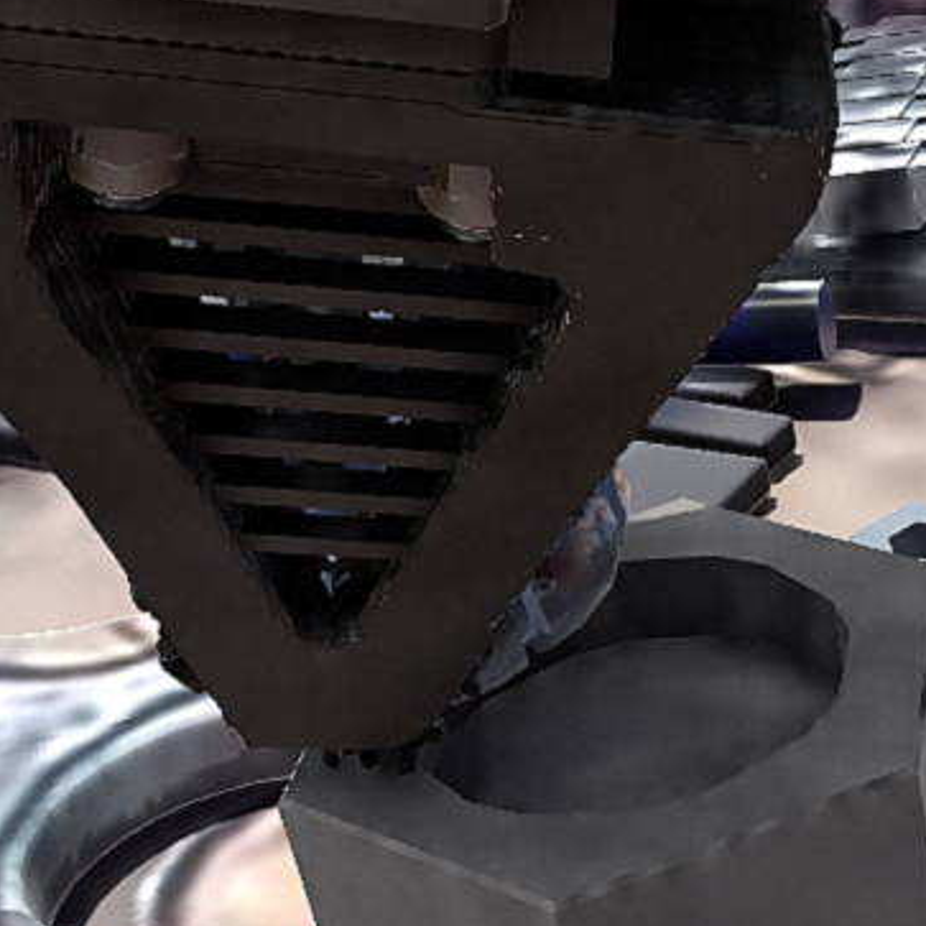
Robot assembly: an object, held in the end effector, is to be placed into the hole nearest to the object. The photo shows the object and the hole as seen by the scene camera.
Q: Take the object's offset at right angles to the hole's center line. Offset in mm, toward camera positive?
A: -12.3 mm
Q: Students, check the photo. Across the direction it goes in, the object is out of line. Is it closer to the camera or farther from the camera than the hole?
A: Farther
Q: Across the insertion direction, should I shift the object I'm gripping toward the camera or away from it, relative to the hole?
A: I should shift it toward the camera.
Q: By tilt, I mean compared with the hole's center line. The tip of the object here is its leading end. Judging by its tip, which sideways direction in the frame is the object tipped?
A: Right
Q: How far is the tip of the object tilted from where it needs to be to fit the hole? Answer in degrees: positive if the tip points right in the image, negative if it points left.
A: +9.4°
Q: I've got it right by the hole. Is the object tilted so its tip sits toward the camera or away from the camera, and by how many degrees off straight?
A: Tip away from the camera, 4.8°
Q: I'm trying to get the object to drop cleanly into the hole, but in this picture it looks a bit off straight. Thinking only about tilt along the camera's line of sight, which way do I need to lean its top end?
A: Away from the camera
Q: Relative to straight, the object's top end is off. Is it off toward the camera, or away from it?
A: toward
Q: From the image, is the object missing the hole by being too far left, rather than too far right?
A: Yes
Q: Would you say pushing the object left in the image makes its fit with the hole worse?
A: Yes
